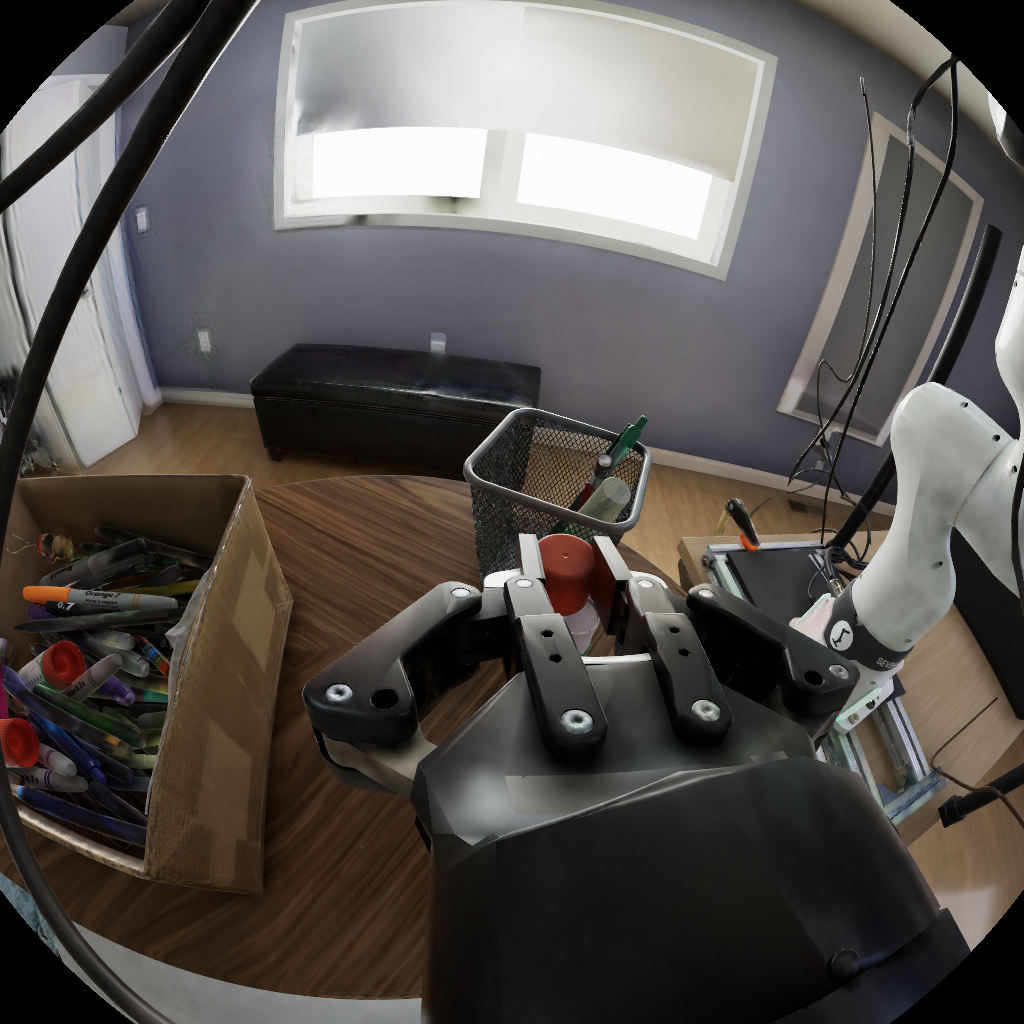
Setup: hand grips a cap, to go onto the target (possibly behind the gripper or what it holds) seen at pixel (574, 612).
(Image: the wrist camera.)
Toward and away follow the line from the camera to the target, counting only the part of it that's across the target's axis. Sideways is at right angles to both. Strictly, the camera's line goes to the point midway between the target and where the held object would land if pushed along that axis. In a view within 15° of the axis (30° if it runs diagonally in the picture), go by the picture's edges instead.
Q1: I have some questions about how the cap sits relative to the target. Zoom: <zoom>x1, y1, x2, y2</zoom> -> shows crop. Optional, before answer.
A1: <zoom>410, 520, 600, 710</zoom>
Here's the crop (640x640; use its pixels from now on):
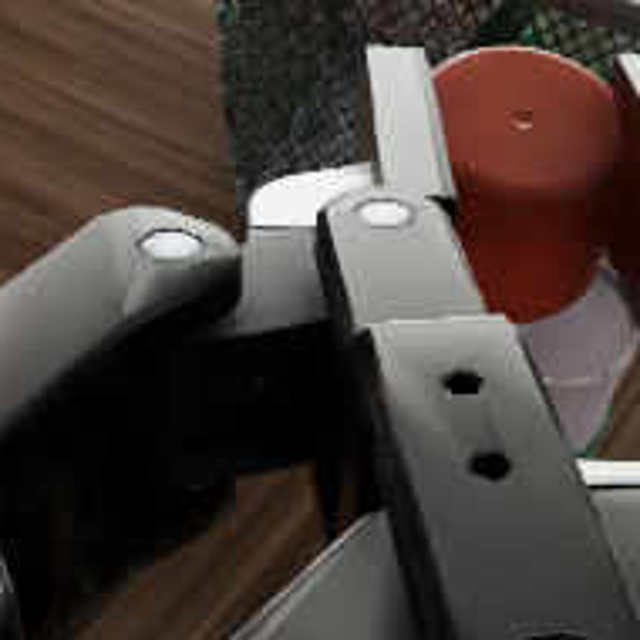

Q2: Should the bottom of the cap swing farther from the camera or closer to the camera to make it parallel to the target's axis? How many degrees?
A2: Farther, 0.3 deg

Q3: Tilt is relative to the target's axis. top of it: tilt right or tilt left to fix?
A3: right

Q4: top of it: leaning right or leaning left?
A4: left
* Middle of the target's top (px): x=555, y=310
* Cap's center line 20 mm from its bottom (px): x=521, y=127
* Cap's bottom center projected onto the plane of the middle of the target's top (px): x=475, y=298
